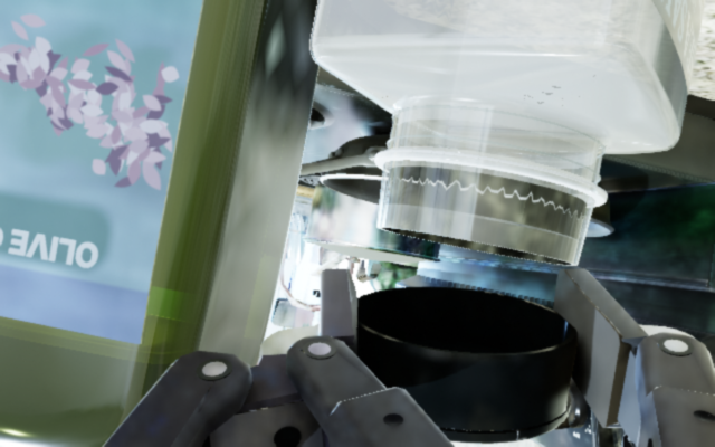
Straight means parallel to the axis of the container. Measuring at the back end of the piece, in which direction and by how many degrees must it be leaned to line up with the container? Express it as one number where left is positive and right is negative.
+5°
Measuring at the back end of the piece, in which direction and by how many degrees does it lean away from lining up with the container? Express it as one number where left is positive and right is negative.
-5°
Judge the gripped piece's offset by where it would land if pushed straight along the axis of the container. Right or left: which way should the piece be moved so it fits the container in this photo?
right
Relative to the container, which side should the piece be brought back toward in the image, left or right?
Right
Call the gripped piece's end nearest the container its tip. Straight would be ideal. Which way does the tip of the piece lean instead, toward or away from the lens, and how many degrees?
Toward the lens, 13°
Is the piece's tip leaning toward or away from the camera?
It's leaning toward the camera.
